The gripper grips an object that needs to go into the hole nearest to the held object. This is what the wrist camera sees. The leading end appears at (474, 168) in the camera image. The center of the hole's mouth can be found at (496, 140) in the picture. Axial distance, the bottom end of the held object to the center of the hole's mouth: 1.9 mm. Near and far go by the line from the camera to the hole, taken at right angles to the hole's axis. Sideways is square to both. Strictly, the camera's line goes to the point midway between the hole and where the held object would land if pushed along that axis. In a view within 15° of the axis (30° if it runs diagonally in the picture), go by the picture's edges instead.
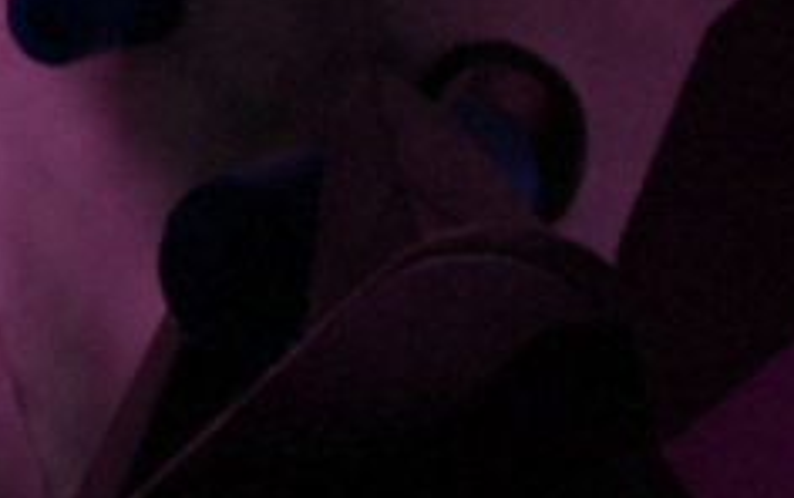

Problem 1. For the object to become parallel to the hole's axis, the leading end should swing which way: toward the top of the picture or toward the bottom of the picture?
up
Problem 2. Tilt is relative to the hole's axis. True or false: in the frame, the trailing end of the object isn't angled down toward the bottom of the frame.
True
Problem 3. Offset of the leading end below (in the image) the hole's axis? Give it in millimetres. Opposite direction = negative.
1.7
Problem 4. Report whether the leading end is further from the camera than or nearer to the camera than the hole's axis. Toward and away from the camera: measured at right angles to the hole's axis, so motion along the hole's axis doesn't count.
further
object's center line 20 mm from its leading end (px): (391, 204)
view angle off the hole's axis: 26°
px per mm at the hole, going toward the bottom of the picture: 9.1
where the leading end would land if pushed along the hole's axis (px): (480, 165)
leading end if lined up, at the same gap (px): (490, 143)
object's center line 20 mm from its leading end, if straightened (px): (393, 209)
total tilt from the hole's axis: 2°
